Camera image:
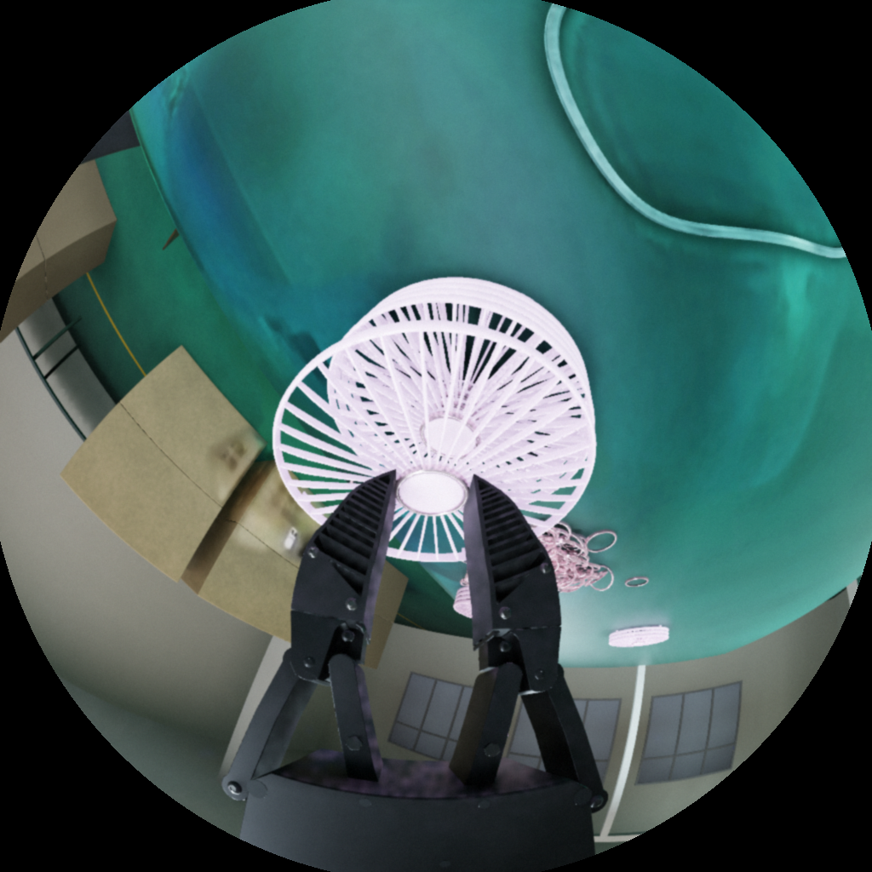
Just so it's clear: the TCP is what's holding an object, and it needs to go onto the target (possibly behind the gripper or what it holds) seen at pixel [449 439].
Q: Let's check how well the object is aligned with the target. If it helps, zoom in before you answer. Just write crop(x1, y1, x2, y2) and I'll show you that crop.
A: crop(200, 250, 580, 630)
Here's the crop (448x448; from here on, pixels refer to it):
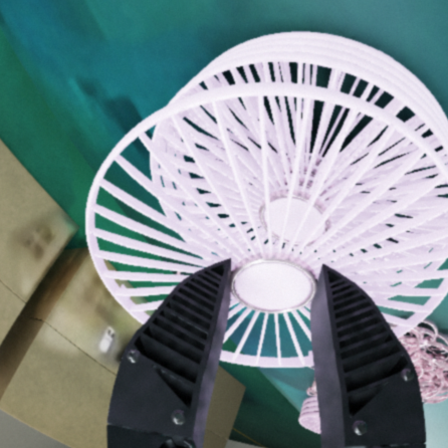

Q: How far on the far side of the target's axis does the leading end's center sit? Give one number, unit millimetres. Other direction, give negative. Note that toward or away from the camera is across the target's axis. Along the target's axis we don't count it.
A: -2

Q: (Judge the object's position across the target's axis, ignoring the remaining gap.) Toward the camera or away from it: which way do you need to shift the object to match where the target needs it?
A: Away

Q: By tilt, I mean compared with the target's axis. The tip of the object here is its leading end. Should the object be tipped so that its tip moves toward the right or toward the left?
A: Its tip should move toward the right.

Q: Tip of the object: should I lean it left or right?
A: Right.

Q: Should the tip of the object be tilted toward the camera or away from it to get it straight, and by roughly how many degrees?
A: Toward the camera, 8.5°

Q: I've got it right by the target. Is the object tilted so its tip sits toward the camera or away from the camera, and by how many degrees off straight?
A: Tip away from the camera, 8.5°

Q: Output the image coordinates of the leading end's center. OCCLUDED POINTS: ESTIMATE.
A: (274, 264)

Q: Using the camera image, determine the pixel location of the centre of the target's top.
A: (293, 222)

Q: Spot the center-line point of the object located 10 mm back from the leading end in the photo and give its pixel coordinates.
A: (273, 284)

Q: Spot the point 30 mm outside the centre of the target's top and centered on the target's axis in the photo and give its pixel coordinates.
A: (274, 279)

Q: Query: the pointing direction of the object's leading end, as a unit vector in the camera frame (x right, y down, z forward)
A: [0.03, -0.65, 0.76]

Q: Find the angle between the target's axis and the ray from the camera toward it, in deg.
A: 47.9°

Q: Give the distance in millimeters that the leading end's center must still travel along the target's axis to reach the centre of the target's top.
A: 24 mm

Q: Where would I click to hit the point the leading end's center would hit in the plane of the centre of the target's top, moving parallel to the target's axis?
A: (290, 218)

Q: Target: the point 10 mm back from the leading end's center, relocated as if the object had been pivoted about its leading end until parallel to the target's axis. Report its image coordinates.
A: (266, 285)
